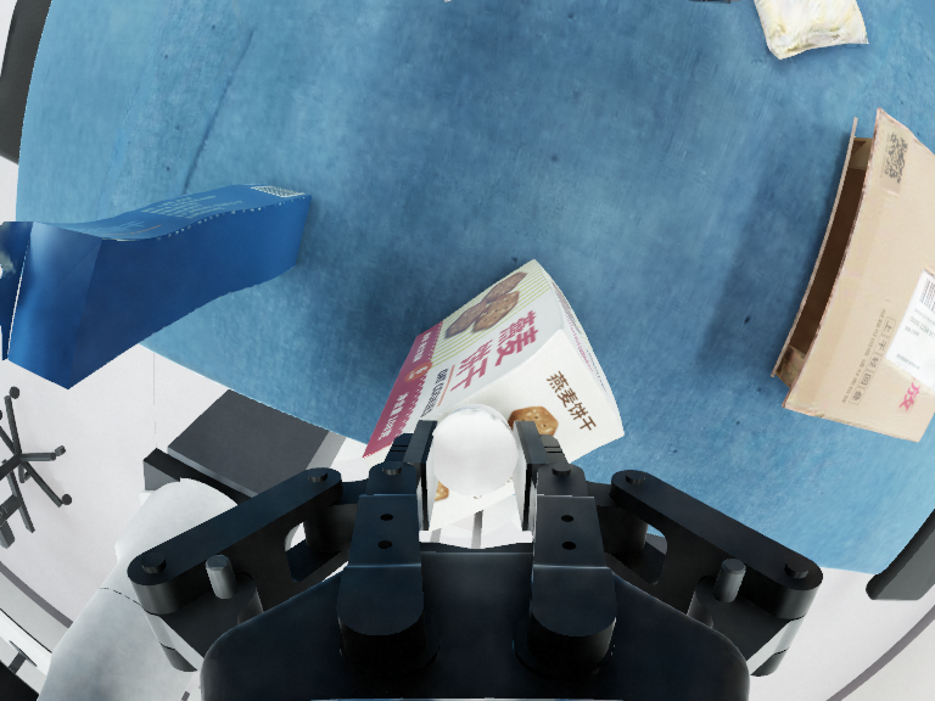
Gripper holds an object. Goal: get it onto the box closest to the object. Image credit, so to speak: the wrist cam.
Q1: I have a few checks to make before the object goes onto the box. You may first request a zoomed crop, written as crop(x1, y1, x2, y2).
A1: crop(360, 280, 630, 550)
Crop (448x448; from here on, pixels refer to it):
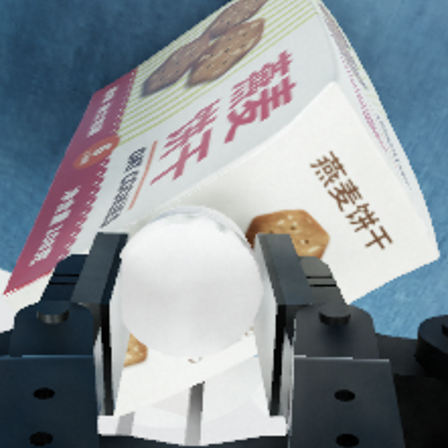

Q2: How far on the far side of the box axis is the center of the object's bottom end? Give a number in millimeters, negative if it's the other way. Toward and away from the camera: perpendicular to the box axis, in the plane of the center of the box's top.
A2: -20.6

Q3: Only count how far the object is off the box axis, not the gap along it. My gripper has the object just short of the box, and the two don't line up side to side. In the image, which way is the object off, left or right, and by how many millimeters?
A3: Right, 3.6 mm

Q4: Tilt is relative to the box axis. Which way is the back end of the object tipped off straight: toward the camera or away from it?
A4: The back end is tipped toward the camera.

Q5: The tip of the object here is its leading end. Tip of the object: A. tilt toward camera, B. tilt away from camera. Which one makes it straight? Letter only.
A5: A
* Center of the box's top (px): (169,313)
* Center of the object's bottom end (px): (191,263)
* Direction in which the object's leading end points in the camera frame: [0.06, -0.05, 1.00]
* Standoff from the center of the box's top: 8.5 mm
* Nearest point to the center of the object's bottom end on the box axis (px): (166,335)
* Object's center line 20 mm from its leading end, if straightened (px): (185,320)
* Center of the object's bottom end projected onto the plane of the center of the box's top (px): (194,242)
